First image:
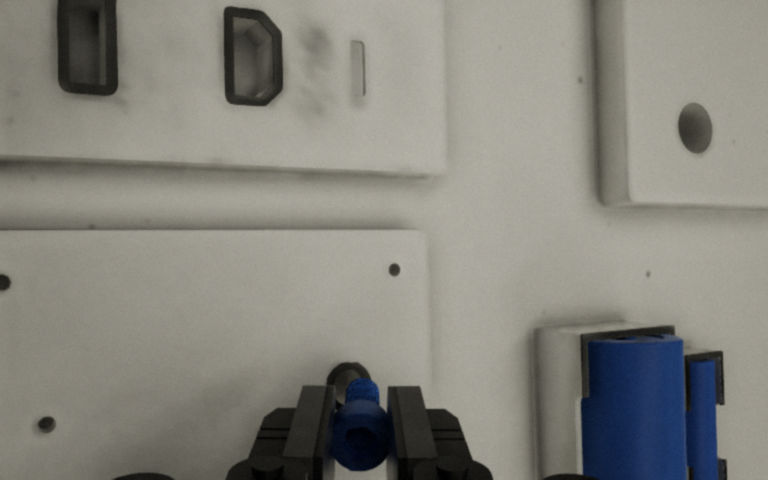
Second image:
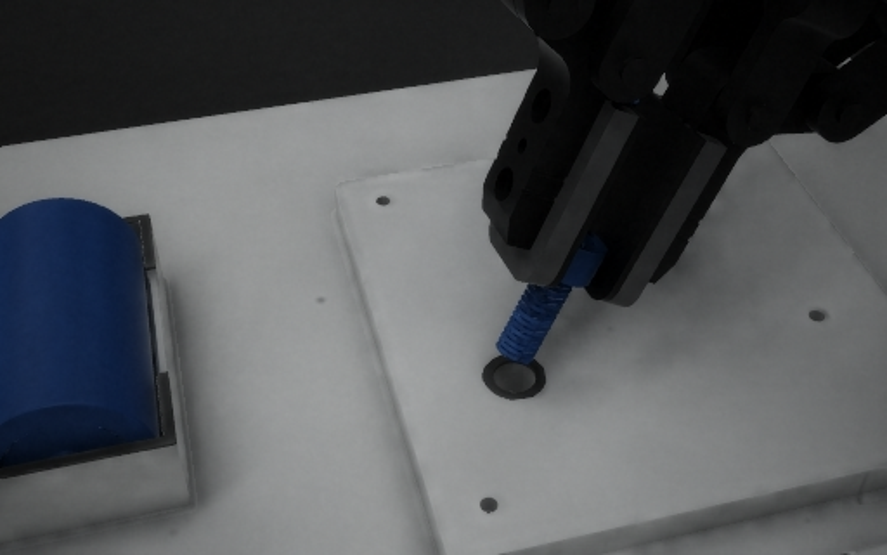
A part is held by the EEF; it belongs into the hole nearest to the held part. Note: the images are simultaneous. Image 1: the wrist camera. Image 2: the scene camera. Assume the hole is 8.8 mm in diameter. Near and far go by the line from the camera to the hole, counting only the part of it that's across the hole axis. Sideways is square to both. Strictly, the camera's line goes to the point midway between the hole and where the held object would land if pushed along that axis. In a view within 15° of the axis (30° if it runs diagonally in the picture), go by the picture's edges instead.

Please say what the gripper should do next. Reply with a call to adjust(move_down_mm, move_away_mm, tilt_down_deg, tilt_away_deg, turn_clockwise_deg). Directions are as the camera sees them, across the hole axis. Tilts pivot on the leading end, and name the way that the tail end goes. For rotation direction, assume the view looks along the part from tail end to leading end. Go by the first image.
adjust(-0.3, -0.6, -19, 22, 0)
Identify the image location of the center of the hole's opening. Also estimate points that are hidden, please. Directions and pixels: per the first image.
(349, 387)
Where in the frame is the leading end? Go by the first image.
(362, 393)
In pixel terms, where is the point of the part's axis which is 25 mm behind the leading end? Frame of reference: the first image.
(362, 435)
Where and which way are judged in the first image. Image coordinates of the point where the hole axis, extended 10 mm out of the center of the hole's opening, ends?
(367, 393)
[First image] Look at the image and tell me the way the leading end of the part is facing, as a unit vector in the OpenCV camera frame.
[-0.03, -0.15, 0.99]
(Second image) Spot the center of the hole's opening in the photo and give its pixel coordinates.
(514, 376)
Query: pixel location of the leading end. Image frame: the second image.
(513, 353)
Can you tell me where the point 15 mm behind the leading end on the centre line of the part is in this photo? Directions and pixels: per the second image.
(546, 292)
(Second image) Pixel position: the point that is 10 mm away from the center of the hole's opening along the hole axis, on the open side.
(516, 342)
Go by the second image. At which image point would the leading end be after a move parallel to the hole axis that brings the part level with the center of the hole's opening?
(511, 374)
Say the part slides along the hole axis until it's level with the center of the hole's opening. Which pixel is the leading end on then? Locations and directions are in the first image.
(350, 389)
